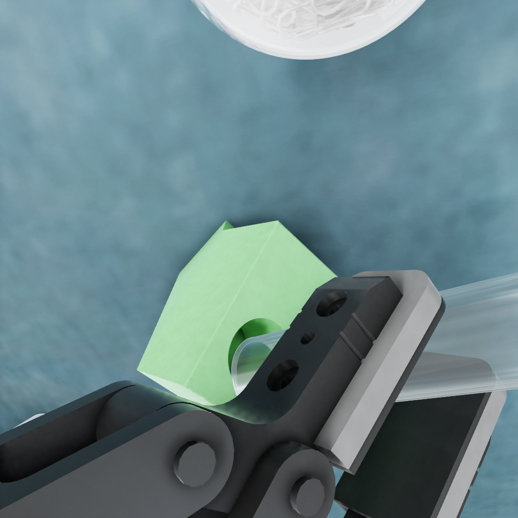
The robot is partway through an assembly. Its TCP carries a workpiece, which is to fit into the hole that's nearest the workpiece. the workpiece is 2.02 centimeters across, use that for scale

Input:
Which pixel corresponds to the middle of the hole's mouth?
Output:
(260, 356)

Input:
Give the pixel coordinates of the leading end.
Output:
(258, 376)

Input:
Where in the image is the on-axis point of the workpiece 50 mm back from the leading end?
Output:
(443, 343)

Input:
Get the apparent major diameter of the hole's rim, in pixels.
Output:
77 px

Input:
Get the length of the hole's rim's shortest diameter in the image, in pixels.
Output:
61 px

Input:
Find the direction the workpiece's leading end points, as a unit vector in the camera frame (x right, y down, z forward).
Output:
[-0.72, 0.27, 0.63]

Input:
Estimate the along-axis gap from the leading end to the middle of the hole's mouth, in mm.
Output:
8.2 mm

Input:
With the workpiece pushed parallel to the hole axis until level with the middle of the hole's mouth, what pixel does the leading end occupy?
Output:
(241, 371)

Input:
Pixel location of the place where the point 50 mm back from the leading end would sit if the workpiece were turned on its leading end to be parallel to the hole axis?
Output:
(419, 415)

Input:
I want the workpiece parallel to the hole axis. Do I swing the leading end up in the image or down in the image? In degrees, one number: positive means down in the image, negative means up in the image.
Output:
-16

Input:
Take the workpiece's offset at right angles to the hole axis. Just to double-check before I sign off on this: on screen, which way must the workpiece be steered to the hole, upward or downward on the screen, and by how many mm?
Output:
Upward, 5.3 mm

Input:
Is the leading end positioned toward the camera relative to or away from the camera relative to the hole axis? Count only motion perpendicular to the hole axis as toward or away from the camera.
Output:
Toward

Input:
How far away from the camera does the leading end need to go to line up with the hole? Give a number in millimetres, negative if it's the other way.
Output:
+5.2

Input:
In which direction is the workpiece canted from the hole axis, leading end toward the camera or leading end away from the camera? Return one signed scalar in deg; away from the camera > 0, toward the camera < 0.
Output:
-9

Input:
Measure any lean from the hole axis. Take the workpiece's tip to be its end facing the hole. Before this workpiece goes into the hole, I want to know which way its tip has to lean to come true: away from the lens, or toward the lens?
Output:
Away from the lens
